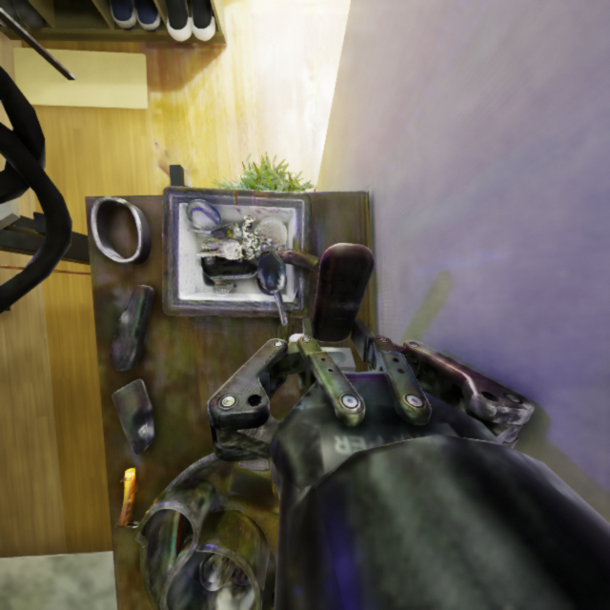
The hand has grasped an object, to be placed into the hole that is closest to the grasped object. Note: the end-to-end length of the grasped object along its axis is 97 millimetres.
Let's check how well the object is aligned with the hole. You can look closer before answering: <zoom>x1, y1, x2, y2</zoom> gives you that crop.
<zoom>270, 210, 460, 400</zoom>
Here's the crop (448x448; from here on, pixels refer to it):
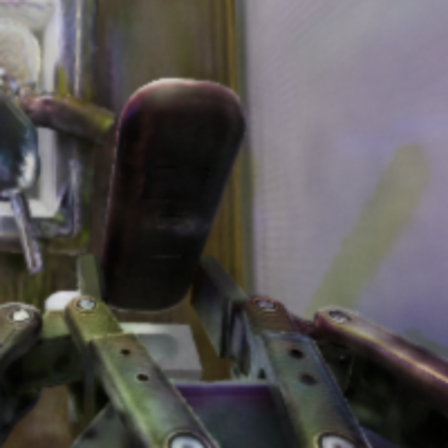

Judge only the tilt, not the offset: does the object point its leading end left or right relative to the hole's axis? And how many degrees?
Left, 2.3°

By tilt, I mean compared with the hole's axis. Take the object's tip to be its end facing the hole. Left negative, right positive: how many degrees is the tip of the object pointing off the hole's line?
-2.3°

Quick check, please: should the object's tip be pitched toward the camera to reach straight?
Yes

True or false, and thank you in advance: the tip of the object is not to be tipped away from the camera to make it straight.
True
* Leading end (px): [138, 304]
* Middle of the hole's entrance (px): [138, 345]
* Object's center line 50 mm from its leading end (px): [160, 214]
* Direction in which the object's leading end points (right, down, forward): [-0.06, 0.73, 0.68]
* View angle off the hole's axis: 40.9°
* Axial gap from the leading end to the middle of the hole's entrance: 28.5 mm
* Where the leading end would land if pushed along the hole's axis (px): [130, 349]
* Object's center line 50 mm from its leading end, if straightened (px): [156, 202]
